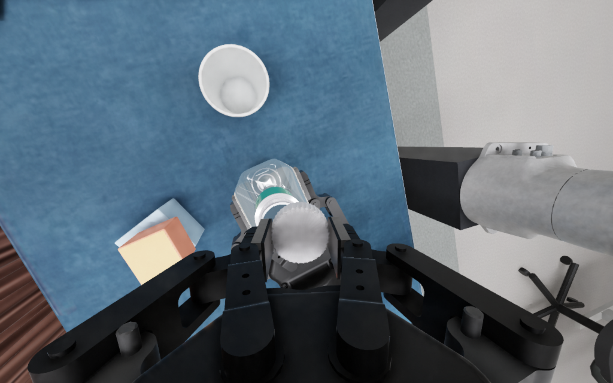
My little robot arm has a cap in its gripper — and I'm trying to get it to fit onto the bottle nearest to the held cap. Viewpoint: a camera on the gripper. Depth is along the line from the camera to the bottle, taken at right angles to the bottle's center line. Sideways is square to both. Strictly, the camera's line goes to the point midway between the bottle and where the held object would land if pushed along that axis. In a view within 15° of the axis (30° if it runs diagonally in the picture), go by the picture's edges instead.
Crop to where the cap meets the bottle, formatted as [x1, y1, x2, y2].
[230, 180, 350, 300]
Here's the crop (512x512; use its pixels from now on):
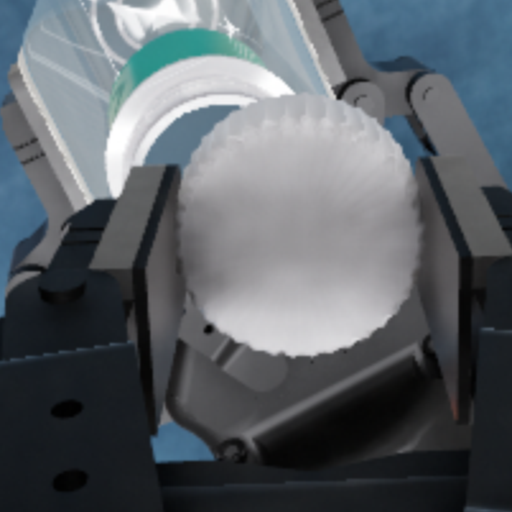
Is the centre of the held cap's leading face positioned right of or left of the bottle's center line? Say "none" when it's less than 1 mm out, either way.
Right
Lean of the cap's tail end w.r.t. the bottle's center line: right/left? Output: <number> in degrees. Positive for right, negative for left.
-10.3
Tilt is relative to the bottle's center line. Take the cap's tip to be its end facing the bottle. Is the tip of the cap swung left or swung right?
It's swung right.
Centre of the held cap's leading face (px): (298, 207)
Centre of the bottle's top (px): (222, 184)
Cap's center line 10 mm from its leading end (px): (299, 231)
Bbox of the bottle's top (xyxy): [129, 95, 311, 271]
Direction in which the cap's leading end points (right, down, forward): [-0.03, -0.20, 0.98]
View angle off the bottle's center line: 19.5°
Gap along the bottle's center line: 15 mm
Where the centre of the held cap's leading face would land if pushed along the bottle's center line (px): (281, 178)
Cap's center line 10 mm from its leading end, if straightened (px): (312, 230)
